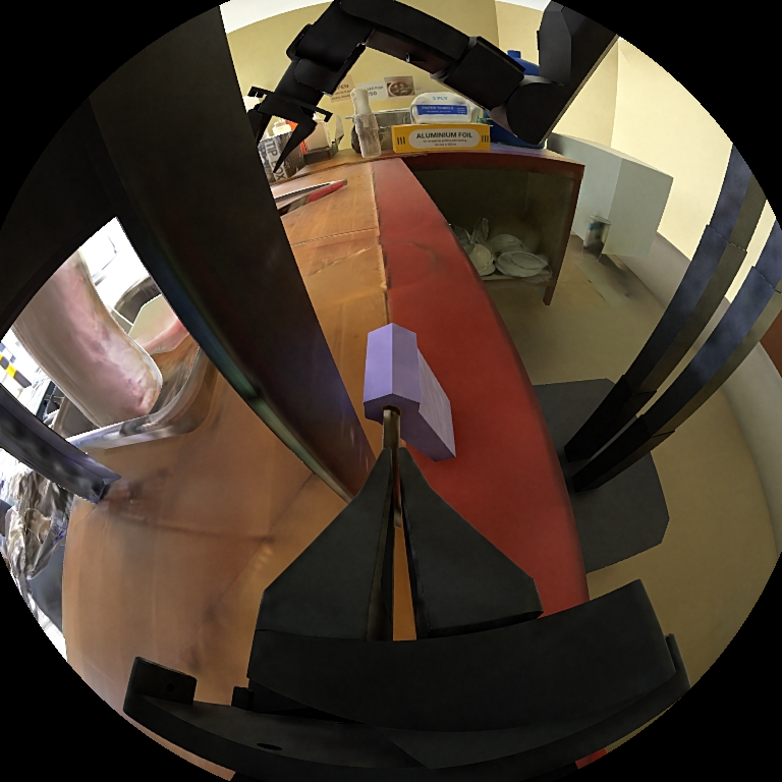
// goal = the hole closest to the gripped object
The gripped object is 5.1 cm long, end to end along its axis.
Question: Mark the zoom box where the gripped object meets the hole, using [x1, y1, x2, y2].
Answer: [340, 370, 450, 480]
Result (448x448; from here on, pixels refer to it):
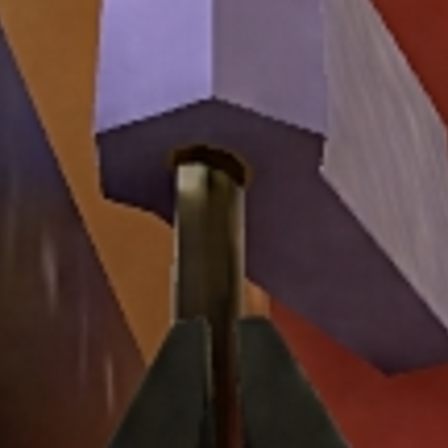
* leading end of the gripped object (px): (209, 180)
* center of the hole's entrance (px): (210, 168)
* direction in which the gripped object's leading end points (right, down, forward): [0.00, -0.80, 0.60]
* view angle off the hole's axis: 59 degrees
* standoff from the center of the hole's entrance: 0.2 mm
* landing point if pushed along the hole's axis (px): (209, 178)
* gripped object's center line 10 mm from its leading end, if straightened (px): (209, 261)
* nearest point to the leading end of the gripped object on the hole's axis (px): (210, 170)
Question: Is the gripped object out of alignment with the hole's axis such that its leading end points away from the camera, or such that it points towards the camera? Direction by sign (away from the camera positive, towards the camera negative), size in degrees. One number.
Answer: 2
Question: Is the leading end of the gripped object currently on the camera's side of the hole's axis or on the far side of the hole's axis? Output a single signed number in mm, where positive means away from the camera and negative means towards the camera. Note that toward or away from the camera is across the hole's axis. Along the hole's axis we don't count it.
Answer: 2.1
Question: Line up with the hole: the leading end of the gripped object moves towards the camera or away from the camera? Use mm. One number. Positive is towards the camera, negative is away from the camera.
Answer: 2.1
